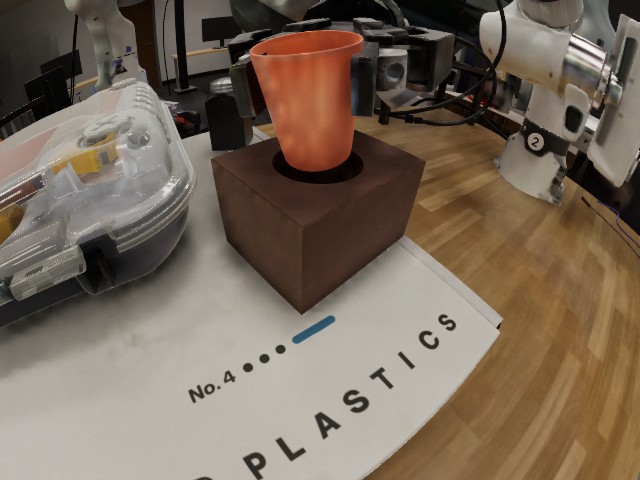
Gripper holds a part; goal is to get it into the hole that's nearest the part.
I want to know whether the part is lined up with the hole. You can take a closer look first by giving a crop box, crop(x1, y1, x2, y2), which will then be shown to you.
crop(220, 0, 470, 250)
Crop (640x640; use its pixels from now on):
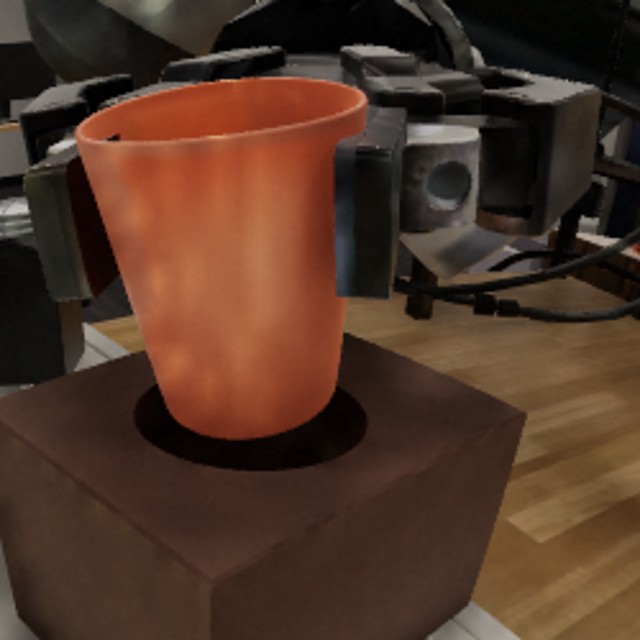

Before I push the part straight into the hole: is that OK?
No. Swing the part's rear end 7 deg right and 11 deg away from the camera, pivoting on its bottom. Then slide it straight in.

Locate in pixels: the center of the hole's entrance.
(251, 410)

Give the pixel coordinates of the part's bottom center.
(250, 390)

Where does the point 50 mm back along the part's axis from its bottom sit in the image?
(221, 116)

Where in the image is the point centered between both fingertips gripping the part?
(198, 231)

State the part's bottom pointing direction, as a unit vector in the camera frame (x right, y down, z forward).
[0.08, 0.59, 0.80]

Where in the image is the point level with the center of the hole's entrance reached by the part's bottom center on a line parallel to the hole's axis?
(249, 408)

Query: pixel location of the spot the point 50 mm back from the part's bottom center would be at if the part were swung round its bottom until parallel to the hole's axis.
(267, 107)
